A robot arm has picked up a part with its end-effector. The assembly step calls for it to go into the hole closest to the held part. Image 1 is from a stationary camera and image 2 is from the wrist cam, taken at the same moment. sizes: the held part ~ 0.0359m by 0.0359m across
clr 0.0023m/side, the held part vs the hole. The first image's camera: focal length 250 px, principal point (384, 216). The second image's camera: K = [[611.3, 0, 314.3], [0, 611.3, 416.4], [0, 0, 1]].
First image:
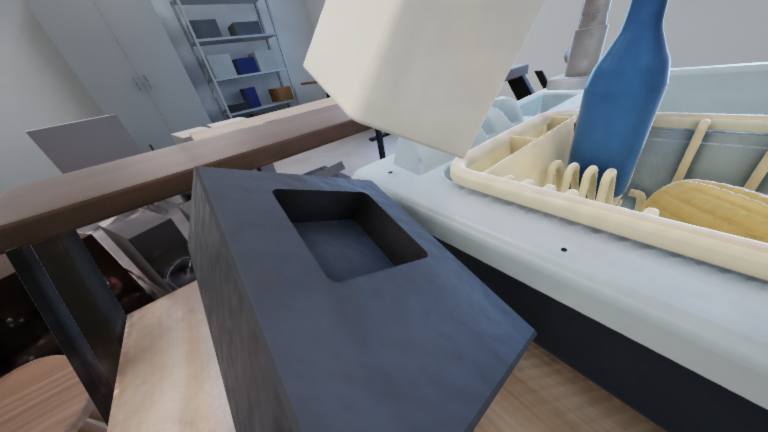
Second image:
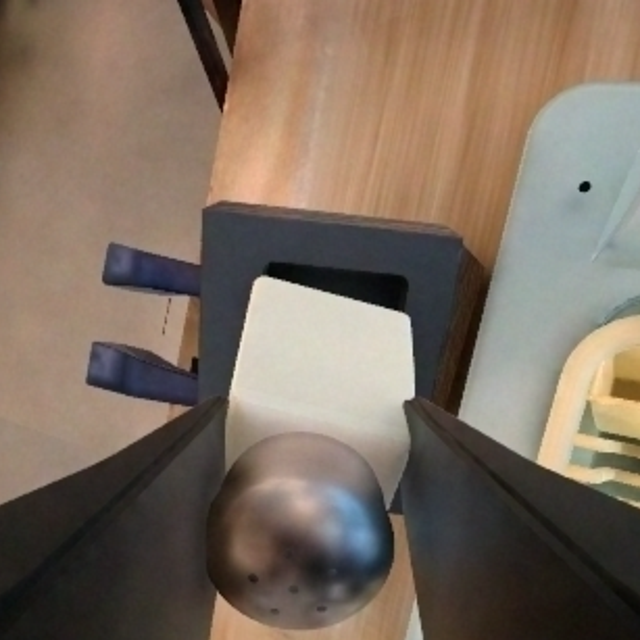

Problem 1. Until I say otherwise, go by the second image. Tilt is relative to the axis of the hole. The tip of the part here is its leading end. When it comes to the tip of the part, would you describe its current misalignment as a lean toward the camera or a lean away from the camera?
Toward

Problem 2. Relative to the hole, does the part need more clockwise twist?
No.

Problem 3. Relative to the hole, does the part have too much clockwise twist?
Yes.

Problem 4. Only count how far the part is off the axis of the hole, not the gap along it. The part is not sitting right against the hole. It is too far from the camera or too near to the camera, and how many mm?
Too near to the camera, by 3.4 mm.

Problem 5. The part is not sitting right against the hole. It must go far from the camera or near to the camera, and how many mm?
Far from the camera, by 3.4 mm.

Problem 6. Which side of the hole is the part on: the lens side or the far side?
the lens side

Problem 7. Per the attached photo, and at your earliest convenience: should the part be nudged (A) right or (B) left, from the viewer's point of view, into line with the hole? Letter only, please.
A

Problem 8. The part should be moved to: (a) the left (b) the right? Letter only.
b

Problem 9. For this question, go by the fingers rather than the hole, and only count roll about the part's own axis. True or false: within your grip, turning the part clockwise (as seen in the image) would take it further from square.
True

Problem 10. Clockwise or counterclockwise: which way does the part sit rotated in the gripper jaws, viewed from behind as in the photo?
Clockwise
